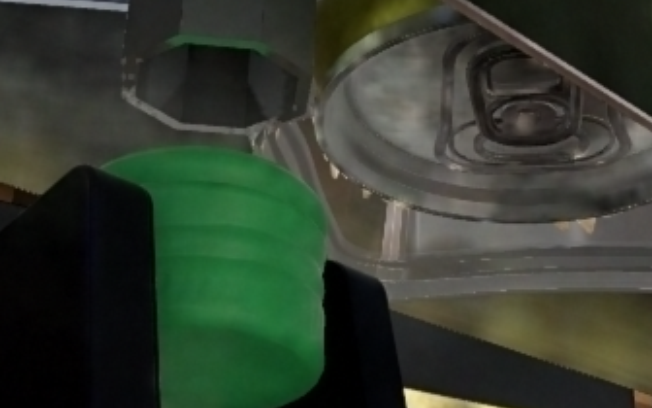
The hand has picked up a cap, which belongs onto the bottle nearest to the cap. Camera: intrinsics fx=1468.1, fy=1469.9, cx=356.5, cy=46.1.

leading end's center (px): (197, 203)

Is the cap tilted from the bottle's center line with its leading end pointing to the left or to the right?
left

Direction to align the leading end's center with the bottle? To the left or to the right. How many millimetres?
right, 0.8 mm

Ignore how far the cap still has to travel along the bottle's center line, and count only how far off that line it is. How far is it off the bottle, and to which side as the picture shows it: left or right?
0.8 mm to the left

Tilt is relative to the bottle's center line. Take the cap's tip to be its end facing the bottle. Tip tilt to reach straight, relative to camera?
3° toward the camera.

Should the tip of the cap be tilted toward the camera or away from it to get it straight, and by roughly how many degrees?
Toward the camera, 3°
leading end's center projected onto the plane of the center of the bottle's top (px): (206, 98)
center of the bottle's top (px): (215, 87)

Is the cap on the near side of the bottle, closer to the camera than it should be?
No

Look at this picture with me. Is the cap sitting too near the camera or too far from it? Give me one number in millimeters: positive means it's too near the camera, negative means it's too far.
-2.3 mm
